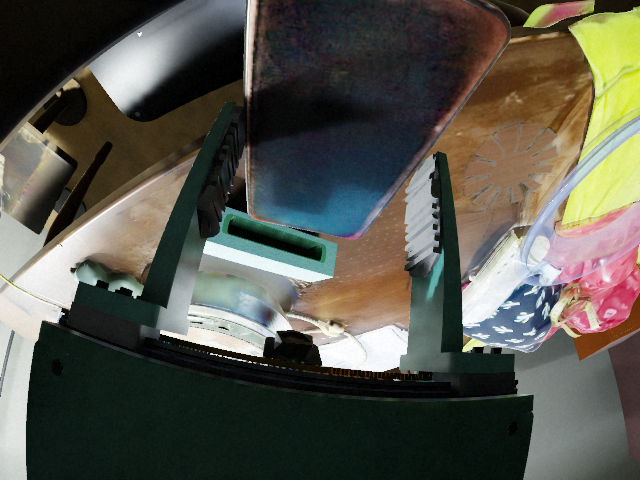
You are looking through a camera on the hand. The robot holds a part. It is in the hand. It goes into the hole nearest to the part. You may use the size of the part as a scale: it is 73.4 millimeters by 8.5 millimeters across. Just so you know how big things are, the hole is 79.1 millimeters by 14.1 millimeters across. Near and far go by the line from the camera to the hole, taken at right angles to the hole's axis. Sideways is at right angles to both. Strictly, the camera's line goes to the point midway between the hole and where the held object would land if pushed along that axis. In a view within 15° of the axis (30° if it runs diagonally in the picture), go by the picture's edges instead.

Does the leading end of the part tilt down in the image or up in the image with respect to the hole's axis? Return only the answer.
Down

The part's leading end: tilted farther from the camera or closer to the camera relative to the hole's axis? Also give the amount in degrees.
Farther, 12°
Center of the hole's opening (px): (277, 239)
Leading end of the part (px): (304, 225)
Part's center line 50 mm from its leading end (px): (318, 183)
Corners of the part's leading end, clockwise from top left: (255, 209), (354, 230), (353, 240), (252, 220)
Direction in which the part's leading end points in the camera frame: [-0.18, 0.37, 0.91]
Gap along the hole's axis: 43.3 mm
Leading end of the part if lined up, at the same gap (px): (304, 224)
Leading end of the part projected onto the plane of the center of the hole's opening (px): (278, 240)
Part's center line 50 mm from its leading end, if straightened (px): (350, 199)
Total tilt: 21°
